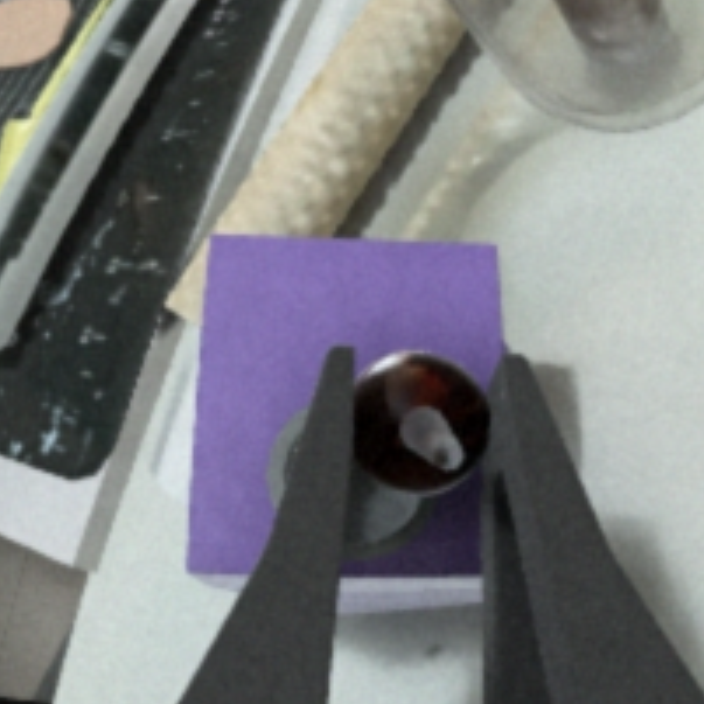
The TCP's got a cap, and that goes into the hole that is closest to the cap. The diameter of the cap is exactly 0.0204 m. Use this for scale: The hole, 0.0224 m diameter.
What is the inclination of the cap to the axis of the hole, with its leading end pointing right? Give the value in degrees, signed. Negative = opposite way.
+0.9
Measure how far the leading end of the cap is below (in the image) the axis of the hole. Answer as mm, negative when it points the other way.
-8.6
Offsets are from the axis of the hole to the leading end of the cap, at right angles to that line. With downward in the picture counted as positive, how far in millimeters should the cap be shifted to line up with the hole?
+8.6 mm
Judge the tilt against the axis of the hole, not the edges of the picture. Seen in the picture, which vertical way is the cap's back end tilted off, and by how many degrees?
Down, 21.3°
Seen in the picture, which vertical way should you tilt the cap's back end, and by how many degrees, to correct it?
Up, 21.3°
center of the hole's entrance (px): (354, 475)
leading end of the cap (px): (410, 415)
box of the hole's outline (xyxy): [284, 408, 424, 543]
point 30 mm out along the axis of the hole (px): (367, 428)
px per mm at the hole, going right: 6.3
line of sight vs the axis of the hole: 11.9°
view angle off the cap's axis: 8.0°
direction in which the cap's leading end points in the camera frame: [-0.08, 0.11, 0.99]
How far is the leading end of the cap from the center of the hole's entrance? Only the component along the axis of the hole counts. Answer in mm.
Hard to tell from nearly end-on: roughly 4 to 19 mm. A side view would help.
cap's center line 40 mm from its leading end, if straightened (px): (451, 320)
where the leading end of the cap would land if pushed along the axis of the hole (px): (405, 424)
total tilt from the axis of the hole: 21.3°
